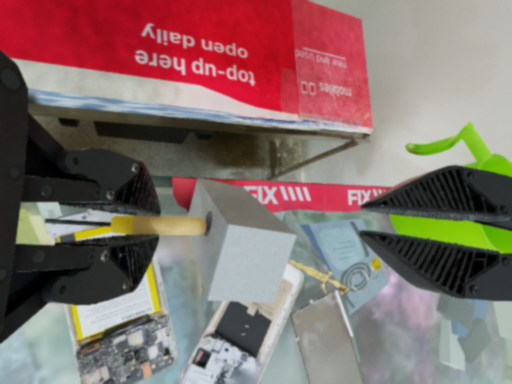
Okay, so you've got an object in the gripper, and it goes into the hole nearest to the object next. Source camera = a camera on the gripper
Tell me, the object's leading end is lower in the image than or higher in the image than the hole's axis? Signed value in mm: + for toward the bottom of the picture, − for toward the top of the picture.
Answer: +2.3

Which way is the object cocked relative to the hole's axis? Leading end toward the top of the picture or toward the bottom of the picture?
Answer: Up

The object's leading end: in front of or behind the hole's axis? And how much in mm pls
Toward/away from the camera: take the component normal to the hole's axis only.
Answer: Hard to tell from this view: probably between 7.0 mm in front and 6.0 mm behind. A closer look or another angle would help.

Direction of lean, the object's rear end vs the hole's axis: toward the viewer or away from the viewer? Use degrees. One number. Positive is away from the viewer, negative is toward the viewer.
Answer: -3

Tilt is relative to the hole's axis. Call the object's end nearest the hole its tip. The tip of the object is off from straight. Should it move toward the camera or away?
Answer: toward
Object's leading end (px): (204, 226)
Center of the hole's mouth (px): (207, 223)
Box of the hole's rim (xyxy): [204, 212, 211, 234]
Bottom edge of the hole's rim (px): (206, 234)
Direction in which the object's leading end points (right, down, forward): [0.88, 0.07, 0.47]
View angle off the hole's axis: 75 deg
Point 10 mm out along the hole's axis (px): (194, 221)
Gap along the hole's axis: 2.0 mm
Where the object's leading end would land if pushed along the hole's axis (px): (206, 226)
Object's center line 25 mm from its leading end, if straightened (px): (170, 221)
